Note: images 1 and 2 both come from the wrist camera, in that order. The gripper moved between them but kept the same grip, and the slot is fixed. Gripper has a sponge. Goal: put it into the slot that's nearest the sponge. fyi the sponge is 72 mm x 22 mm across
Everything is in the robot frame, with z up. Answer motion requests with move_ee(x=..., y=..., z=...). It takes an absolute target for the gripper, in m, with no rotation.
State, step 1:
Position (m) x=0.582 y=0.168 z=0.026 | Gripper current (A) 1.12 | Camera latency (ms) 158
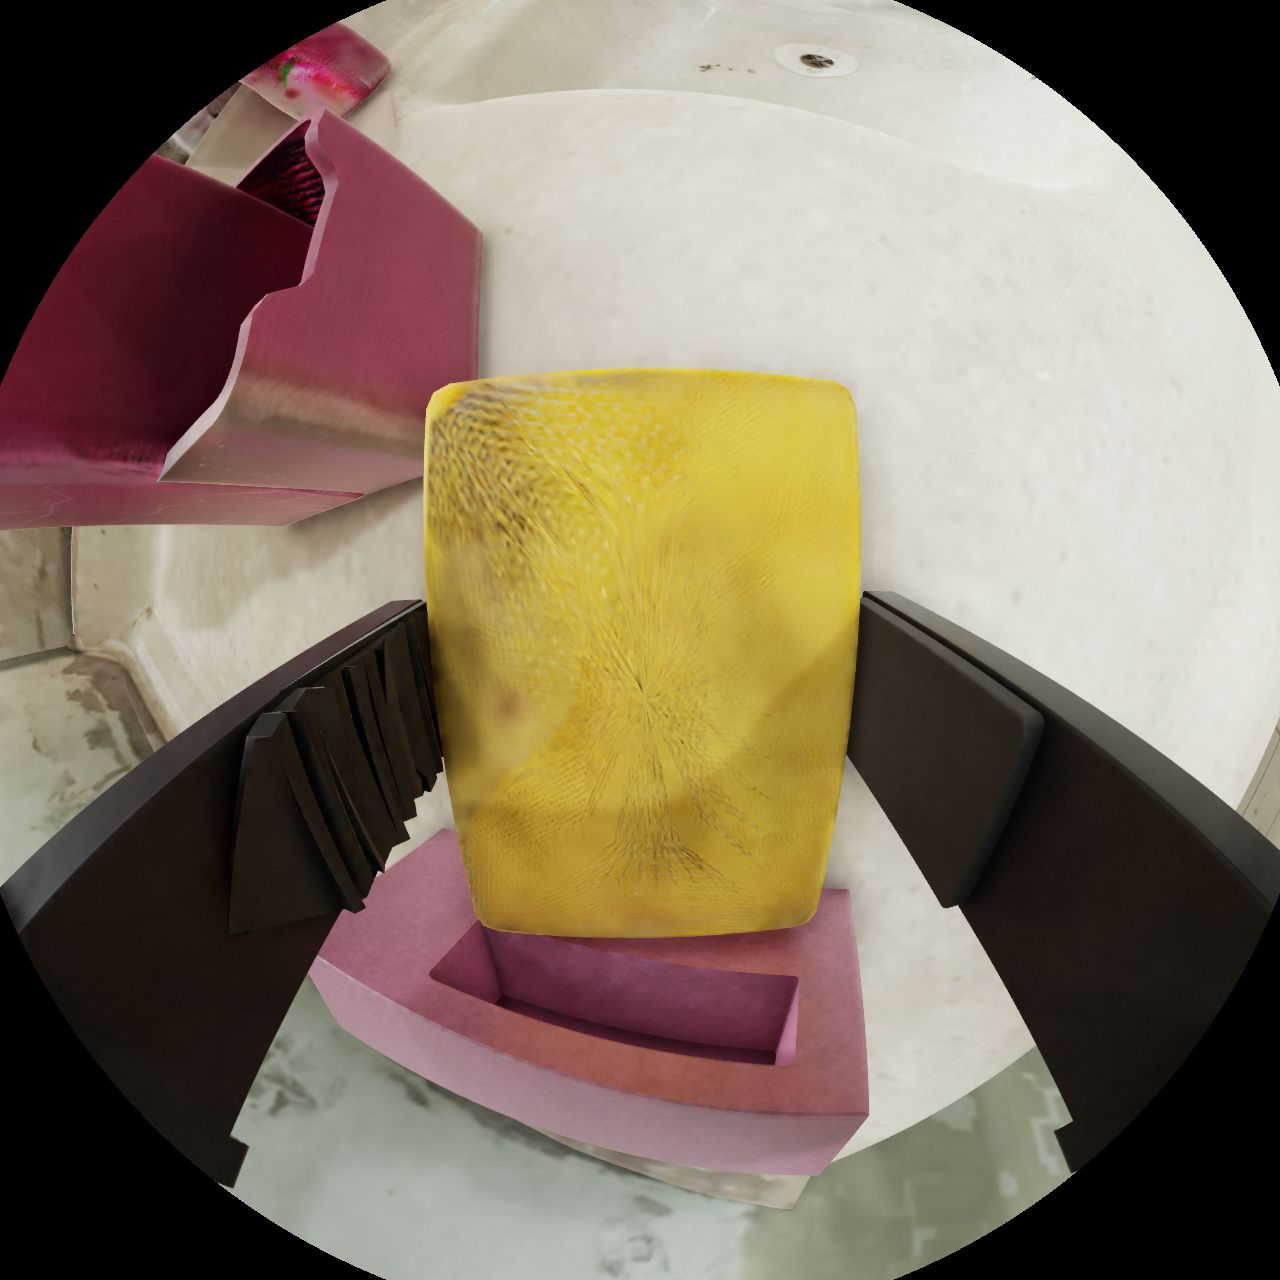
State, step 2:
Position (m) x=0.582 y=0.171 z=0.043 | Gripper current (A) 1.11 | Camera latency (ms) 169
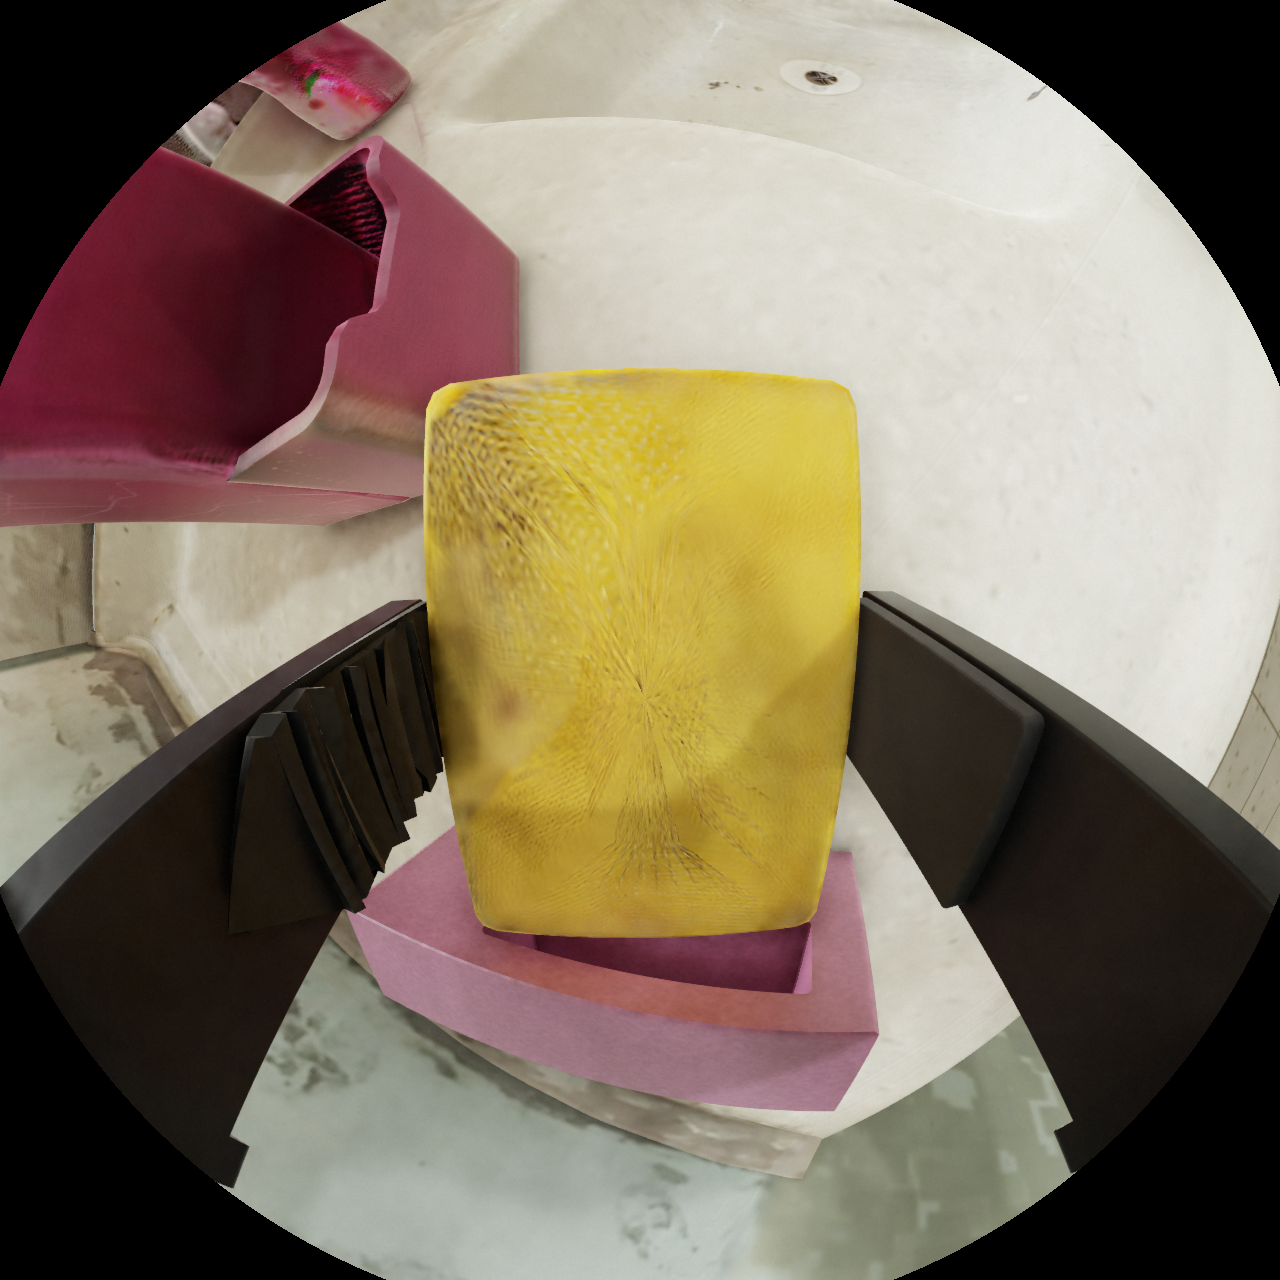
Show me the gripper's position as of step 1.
x=0.582 y=0.168 z=0.026
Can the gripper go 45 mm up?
move_ee(x=0.582, y=0.171, z=0.088)
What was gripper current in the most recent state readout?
1.11 A
